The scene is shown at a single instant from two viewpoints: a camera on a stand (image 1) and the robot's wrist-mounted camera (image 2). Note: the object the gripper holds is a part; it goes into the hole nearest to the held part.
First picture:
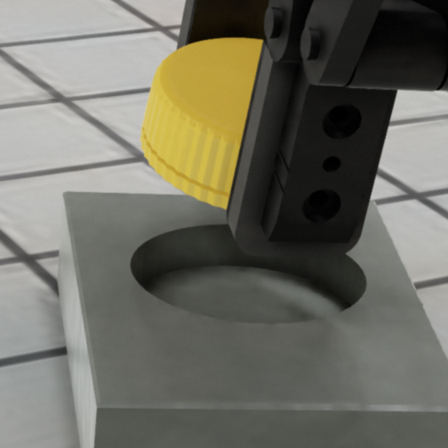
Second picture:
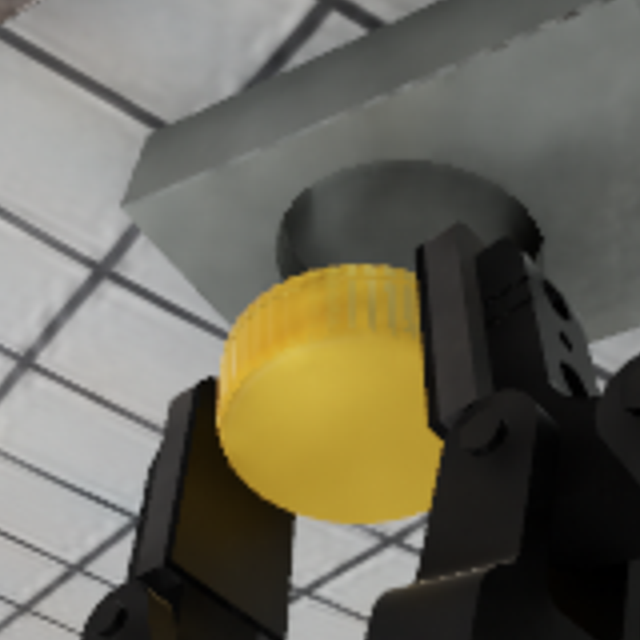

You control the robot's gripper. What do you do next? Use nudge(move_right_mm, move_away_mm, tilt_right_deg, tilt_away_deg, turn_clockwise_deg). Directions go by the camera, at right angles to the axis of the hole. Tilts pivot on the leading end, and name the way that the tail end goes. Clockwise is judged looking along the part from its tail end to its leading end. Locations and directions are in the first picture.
nudge(1.4, -6.8, -6, 9, 0)
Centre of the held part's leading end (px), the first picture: [252, 156]
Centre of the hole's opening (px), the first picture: [248, 271]
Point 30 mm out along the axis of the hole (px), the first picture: [264, 112]
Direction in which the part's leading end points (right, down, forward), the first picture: [-0.20, 0.84, 0.50]
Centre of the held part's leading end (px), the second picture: [359, 372]
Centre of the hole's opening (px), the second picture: [409, 263]
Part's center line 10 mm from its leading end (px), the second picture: [359, 420]
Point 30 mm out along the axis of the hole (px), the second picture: [393, 419]
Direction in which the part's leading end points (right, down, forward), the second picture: [0.02, -0.44, 0.90]
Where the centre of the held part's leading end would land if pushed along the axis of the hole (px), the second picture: [372, 277]
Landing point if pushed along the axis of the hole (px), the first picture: [242, 255]
